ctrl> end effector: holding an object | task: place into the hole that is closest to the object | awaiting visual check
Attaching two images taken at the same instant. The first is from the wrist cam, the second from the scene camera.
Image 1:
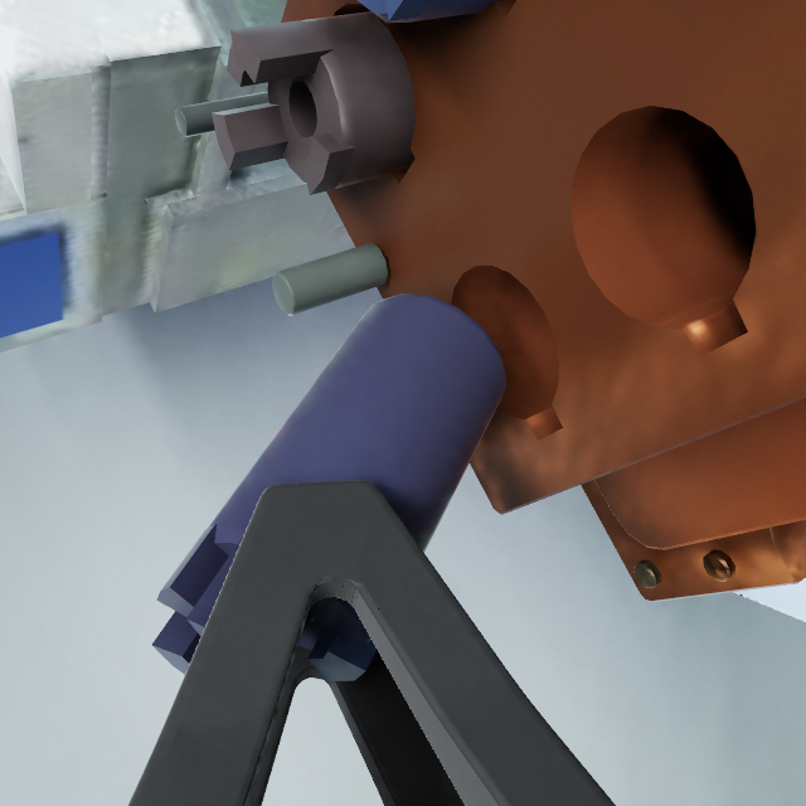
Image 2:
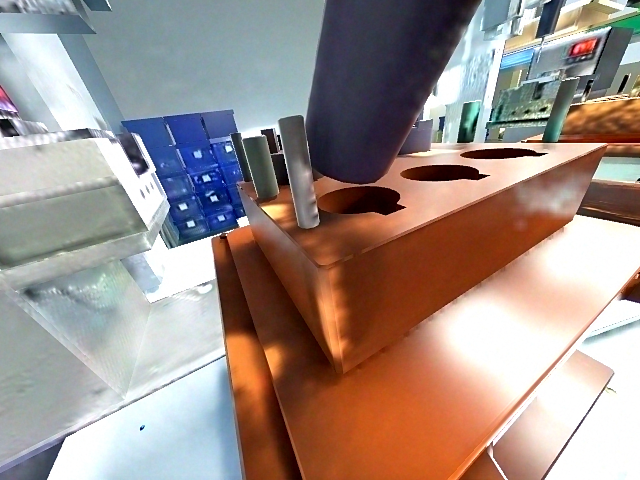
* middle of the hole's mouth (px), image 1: (506, 353)
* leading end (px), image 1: (430, 356)
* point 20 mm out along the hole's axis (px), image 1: (418, 391)
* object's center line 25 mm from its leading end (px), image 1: (366, 461)
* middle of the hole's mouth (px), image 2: (360, 199)
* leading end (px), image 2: (343, 159)
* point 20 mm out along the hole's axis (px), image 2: (357, 135)
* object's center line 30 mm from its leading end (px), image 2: (385, 38)
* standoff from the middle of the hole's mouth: 13 mm
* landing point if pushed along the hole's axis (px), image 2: (346, 197)
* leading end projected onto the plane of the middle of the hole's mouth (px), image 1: (487, 333)

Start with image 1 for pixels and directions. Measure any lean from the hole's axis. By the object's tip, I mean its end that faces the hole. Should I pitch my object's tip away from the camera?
No.

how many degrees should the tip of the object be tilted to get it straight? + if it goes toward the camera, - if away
+14°

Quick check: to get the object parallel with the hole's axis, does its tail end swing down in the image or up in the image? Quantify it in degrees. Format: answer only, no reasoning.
up, 27°

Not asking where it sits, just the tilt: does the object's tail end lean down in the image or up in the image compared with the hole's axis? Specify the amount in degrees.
down, 27°

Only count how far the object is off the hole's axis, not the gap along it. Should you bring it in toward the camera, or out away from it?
In toward the camera

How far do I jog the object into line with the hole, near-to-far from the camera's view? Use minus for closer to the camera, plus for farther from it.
-3 mm

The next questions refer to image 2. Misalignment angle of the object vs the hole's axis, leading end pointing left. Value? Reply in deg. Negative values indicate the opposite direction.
23

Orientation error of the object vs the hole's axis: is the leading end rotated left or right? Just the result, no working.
left
